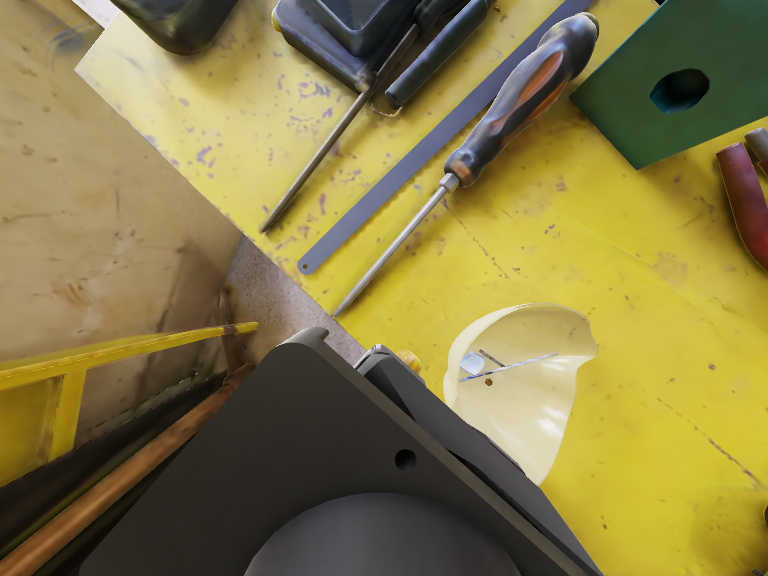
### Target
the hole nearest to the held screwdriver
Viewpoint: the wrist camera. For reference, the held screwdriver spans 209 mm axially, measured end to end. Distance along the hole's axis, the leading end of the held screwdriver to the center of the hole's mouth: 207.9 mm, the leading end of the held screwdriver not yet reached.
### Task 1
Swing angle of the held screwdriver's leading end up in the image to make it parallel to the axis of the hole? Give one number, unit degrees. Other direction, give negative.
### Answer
-4.3

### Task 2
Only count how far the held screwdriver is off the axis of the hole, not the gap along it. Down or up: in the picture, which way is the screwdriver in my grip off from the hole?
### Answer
down
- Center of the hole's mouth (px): [677, 92]
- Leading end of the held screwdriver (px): [414, 355]
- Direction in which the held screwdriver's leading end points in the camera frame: [0.66, -0.75, -0.05]
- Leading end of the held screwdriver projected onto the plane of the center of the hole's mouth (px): [685, 97]
